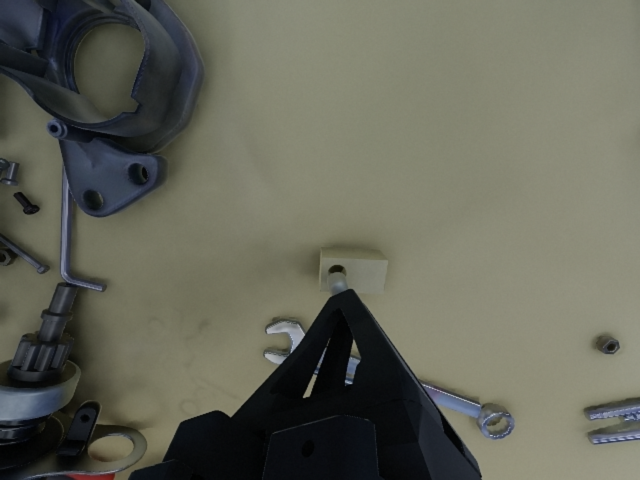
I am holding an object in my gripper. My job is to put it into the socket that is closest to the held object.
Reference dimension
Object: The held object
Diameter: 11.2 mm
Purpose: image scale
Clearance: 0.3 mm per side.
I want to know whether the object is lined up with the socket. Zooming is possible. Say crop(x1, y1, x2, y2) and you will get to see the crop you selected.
crop(270, 240, 370, 340)
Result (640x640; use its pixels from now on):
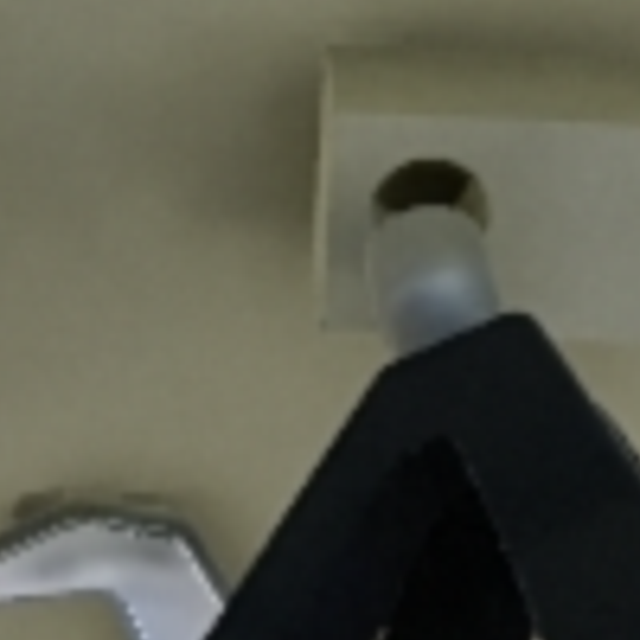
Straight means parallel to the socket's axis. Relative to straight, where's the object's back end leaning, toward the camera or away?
It's leaning away from the camera.
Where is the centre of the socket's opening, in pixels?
(429, 215)
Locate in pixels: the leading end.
(425, 250)
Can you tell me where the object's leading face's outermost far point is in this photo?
(435, 293)
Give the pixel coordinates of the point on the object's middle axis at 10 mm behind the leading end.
(442, 327)
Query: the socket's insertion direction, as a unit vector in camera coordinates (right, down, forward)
[-0.03, -0.25, 0.97]
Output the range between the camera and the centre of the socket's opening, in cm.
18.0 cm
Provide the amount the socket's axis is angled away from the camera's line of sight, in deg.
22°
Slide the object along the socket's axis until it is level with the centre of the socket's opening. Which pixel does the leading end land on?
(417, 215)
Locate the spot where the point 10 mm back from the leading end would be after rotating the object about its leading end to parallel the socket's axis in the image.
(435, 294)
